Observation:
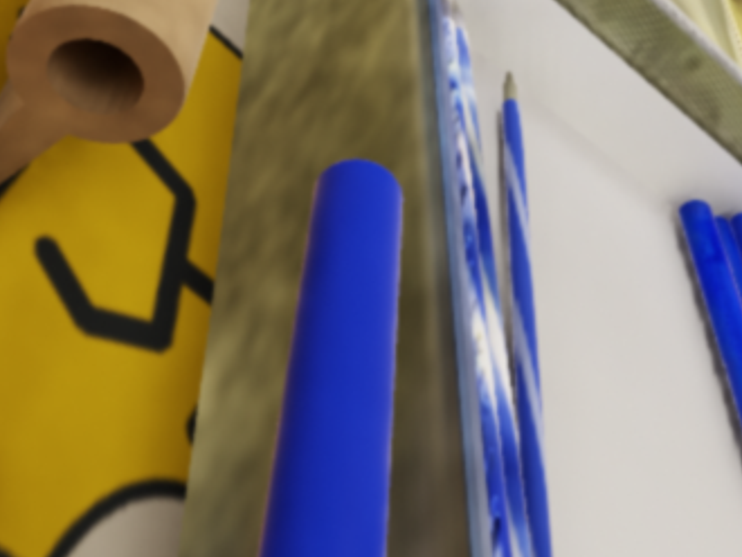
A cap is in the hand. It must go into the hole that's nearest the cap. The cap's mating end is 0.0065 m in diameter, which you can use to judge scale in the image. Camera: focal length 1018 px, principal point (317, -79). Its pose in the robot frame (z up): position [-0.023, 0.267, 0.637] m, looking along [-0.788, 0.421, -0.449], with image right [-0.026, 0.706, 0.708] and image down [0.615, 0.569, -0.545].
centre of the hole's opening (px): (95, 77)
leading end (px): (358, 190)
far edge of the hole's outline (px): (89, 112)
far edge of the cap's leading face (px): (346, 221)
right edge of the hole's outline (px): (143, 90)
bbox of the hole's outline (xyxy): [46, 38, 143, 114]
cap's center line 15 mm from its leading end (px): (340, 365)
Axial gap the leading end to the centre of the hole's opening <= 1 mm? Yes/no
no
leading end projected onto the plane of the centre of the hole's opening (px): (365, 120)
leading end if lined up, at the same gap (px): (65, 143)
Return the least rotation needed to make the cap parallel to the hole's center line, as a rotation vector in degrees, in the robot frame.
[0, 3, 2]
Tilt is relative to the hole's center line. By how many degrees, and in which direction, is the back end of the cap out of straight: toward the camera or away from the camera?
4°, toward the camera
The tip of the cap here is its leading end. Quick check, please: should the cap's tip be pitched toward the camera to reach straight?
Yes
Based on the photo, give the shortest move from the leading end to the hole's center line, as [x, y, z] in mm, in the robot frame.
[-2.1, -16.9, -14.0]
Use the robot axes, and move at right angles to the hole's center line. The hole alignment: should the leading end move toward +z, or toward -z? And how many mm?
14.0 mm -z
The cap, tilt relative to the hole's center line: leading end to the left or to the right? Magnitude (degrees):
1 degree right
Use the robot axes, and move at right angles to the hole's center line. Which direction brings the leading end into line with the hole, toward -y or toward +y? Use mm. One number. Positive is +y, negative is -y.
-16.9
